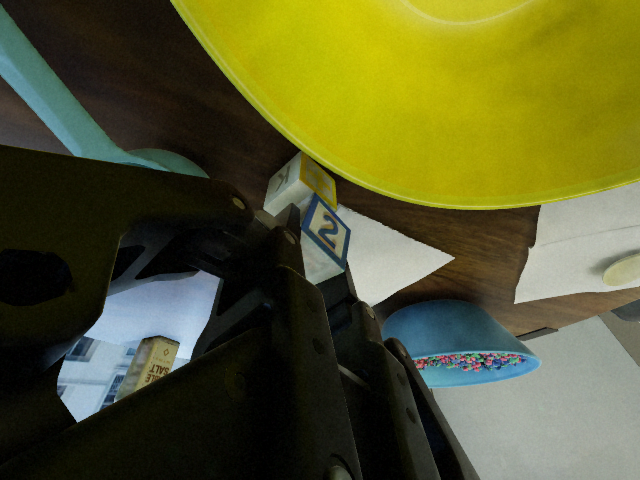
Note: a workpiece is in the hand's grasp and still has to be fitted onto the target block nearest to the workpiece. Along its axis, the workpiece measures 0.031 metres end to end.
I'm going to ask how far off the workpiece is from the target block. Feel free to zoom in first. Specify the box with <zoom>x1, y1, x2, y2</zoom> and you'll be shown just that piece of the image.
<zoom>240, 130, 410, 300</zoom>
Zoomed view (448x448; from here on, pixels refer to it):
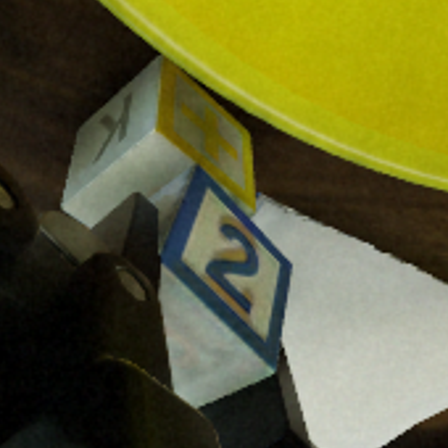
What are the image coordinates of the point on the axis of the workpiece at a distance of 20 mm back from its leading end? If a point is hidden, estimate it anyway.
(171, 313)
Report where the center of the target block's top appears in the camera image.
(158, 212)
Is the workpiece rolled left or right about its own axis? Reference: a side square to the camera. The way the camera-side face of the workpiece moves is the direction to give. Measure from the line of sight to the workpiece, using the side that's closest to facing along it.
Right
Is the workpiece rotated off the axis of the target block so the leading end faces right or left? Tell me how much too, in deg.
Right, 12°
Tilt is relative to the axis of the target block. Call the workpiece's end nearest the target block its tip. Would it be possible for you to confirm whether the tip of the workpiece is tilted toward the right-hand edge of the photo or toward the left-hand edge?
It is tilted toward the right-hand edge.
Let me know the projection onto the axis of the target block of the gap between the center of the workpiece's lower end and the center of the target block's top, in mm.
6.0 mm
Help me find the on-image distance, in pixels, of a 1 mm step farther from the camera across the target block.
3.5
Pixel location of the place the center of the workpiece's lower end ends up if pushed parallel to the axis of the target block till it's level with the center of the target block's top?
(195, 229)
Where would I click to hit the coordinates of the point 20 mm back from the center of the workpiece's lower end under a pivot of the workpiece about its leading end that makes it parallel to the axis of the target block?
(193, 326)
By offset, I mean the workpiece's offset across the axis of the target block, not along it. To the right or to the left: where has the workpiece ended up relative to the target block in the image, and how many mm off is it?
To the right, 8.0 mm
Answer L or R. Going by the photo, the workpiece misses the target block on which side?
R
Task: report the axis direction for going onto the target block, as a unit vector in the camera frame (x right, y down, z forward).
[0.00, -0.76, 0.64]
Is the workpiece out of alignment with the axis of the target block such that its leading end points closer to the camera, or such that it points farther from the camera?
Farther
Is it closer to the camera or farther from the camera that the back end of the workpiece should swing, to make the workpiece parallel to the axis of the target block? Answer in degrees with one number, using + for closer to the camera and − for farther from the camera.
-8
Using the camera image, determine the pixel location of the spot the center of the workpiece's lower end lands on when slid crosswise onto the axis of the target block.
(157, 232)
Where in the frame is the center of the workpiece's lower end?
(195, 249)
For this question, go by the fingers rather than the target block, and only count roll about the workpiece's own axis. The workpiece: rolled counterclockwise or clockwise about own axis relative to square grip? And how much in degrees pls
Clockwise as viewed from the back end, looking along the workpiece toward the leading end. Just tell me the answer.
Counterclockwise, 1°
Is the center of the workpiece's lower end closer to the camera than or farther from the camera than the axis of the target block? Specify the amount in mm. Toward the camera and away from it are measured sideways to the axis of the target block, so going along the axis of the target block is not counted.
Farther, 4.4 mm
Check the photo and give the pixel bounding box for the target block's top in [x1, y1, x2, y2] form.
[57, 128, 259, 278]
